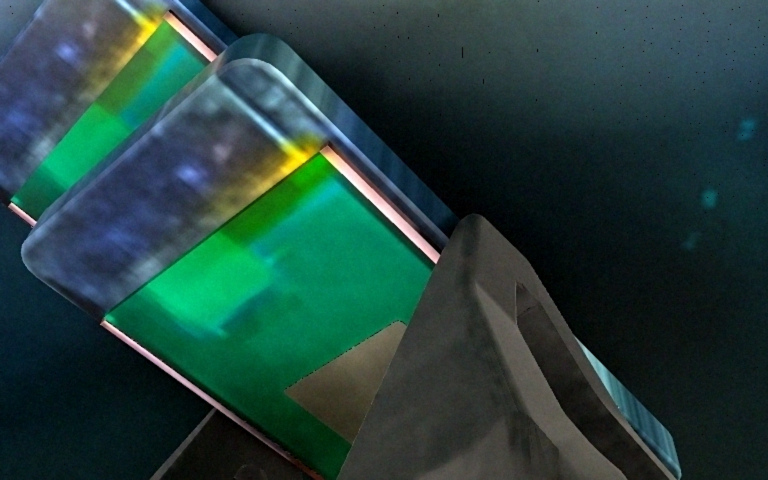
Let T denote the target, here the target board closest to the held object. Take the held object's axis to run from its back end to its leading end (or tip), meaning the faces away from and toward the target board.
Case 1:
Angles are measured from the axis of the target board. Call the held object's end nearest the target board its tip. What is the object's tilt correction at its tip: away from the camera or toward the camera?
The tip needs 10° away from the camera.
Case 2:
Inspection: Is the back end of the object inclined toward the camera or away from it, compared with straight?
The back end is inclined 10° away from the camera.
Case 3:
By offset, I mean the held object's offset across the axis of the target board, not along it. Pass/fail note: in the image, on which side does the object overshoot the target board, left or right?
Right
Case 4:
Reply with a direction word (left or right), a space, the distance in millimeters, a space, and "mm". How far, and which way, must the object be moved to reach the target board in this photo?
left 25.7 mm
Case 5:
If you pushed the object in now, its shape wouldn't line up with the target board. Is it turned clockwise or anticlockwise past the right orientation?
It's turned clockwise past it.
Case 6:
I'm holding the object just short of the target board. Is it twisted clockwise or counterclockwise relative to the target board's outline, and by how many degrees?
Clockwise, 5 degrees.
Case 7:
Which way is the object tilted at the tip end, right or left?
Left
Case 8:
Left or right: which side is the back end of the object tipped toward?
Right
